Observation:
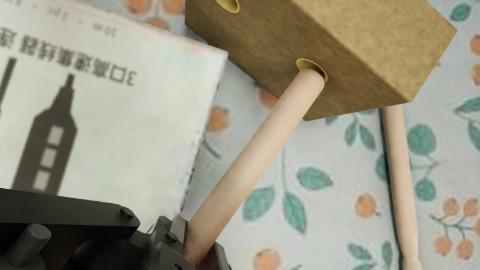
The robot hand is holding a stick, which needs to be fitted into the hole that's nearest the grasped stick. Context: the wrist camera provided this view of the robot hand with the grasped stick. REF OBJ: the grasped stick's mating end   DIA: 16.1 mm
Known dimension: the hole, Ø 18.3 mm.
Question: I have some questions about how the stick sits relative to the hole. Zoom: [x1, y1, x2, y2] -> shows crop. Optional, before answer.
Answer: [260, 40, 370, 150]
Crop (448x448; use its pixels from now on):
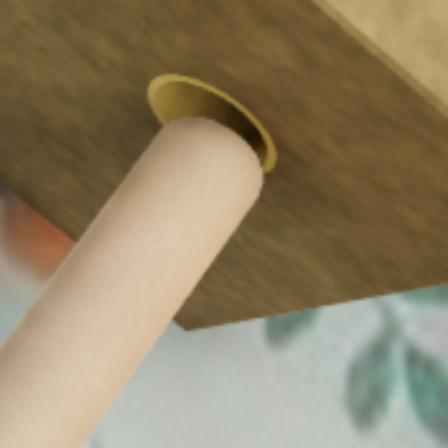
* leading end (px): (224,141)
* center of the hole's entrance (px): (210,126)
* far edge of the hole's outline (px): (194,148)
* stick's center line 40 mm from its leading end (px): (61,366)
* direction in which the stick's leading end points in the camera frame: [0.59, -0.78, 0.21]
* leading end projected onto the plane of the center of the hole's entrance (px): (231,131)
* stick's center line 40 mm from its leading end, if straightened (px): (60,371)
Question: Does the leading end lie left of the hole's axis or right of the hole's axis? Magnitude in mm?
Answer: right, 2.9 mm
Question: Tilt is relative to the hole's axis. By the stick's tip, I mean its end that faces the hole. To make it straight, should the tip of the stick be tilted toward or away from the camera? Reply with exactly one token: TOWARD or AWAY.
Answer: TOWARD
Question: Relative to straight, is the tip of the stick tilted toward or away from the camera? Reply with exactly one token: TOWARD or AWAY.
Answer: AWAY
